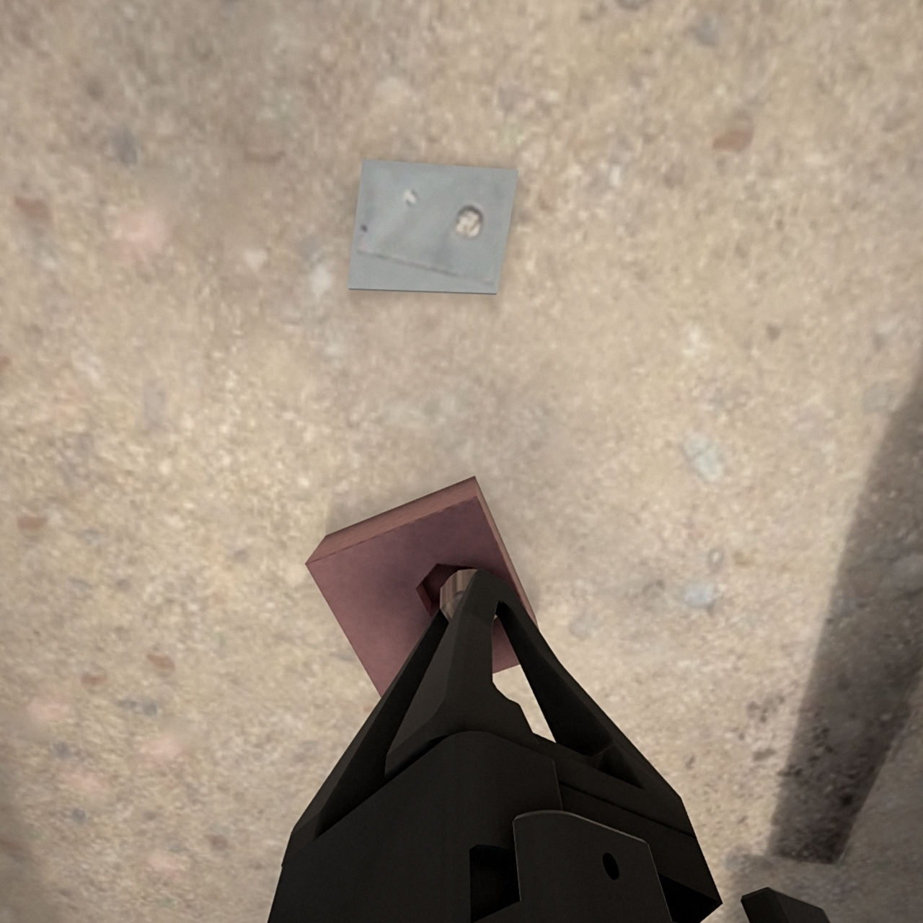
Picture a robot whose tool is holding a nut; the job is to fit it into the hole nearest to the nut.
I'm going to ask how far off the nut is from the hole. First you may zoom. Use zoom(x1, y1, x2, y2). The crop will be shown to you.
zoom(360, 500, 570, 710)
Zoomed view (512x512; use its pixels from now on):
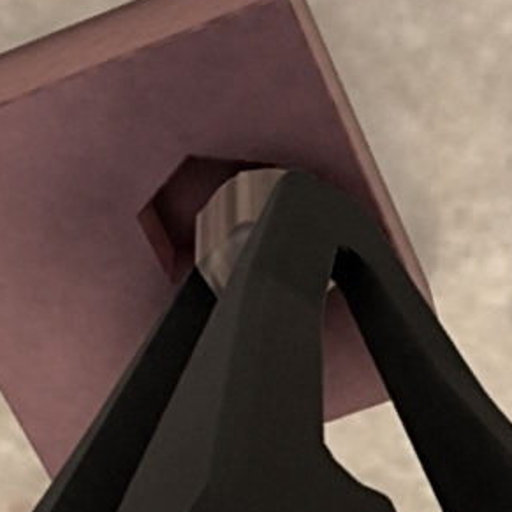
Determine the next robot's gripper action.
Tilt the nut's back end 2° left and 15° towards the camera, pivoting on its leading end. Shift the nut 7 mm left and 4 mm away from the camera. Then push it straight in.
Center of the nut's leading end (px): (267, 212)
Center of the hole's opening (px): (221, 224)
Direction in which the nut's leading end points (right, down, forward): [-0.03, -0.50, 0.87]
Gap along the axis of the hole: 4 mm
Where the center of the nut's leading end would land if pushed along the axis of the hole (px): (267, 199)
